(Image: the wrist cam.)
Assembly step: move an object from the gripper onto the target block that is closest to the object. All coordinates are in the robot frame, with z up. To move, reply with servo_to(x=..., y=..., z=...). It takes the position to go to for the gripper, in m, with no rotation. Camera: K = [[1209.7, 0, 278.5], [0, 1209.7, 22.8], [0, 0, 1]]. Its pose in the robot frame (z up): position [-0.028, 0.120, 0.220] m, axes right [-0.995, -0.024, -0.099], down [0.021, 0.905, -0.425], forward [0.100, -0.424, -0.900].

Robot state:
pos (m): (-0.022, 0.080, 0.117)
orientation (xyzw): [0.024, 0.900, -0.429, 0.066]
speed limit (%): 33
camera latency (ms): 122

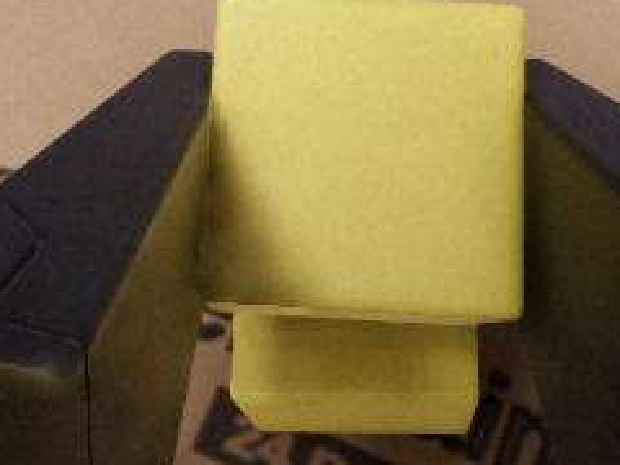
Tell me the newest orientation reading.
[0.024, 0.900, -0.429, 0.066]
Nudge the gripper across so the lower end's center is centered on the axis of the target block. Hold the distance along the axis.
servo_to(x=-0.023, y=0.086, z=0.117)
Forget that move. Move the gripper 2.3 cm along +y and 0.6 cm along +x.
servo_to(x=-0.016, y=0.103, z=0.117)
